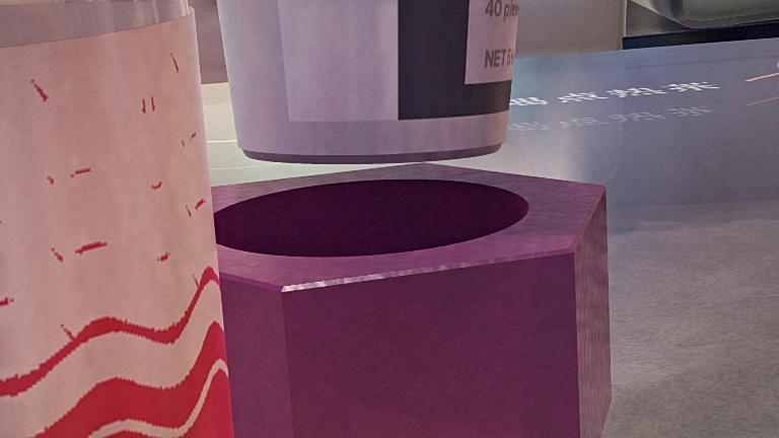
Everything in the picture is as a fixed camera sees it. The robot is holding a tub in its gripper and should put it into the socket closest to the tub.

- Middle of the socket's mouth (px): [365, 213]
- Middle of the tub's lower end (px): [372, 151]
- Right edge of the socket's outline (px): [528, 203]
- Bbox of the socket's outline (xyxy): [201, 179, 528, 257]
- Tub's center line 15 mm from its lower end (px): [370, 73]
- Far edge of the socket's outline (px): [363, 180]
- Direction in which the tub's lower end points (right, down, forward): [0.02, 0.99, 0.14]
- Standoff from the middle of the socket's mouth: 0.010 m
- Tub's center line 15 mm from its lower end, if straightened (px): [367, 74]

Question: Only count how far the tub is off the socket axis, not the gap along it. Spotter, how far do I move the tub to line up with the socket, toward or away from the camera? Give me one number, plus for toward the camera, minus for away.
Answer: +11 mm

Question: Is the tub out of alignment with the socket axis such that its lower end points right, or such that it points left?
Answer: Left

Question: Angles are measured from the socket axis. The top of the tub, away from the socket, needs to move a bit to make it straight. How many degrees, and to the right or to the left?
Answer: 2° to the left

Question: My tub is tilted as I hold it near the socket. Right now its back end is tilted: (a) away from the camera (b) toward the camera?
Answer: a
